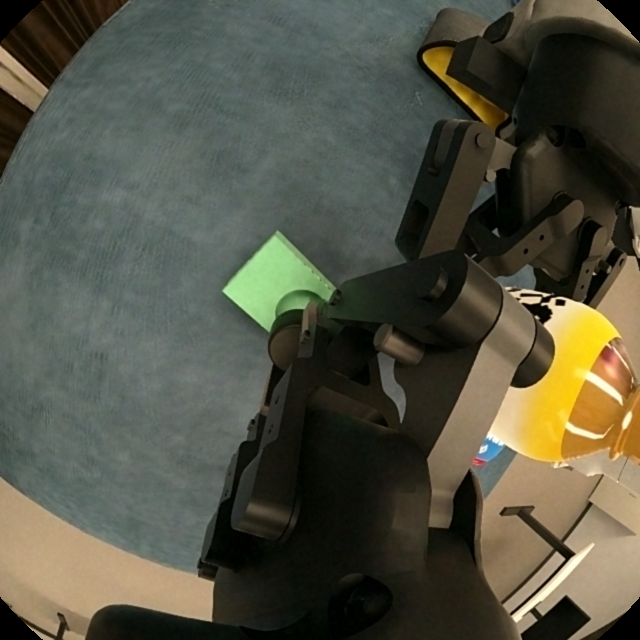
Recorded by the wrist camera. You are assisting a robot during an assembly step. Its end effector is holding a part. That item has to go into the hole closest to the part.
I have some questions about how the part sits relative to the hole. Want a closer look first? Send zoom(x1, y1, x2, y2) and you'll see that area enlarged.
zoom(240, 280, 350, 390)
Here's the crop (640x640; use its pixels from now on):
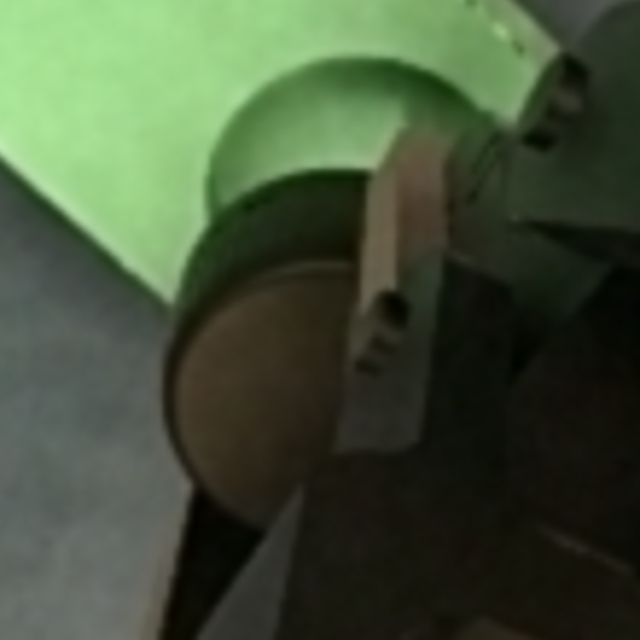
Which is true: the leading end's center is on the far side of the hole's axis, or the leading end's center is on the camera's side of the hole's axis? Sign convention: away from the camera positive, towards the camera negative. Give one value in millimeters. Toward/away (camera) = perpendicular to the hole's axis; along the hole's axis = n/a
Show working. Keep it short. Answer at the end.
Leading end at [338, 314], hole at [358, 201]
Gap along the axis ≈ 20.9 mm
Pushed straight in, it lands at [338, 215]
Its miss has a component of 14.3 px away from the camera
Scale that way ≈ 9.1 px/mm
Offset = 14.3 / 9.1 = 1.6 mm
Final answer: +1.6
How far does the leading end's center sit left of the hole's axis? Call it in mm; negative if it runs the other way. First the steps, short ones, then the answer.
Leading end at [338, 314], hole at [358, 201]
Gap along the axis ≈ 20.9 mm
Pushed straight in, it lands at [338, 215]
Its miss has a component of 20.7 px left
Scale that way ≈ 10.0 px/mm
Offset = 20.7 / 10.0 = 2.1 mm
Final answer: +2.1
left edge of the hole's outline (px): [204, 203]
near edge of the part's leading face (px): [335, 165]
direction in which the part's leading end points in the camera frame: [-0.05, -0.43, 0.90]
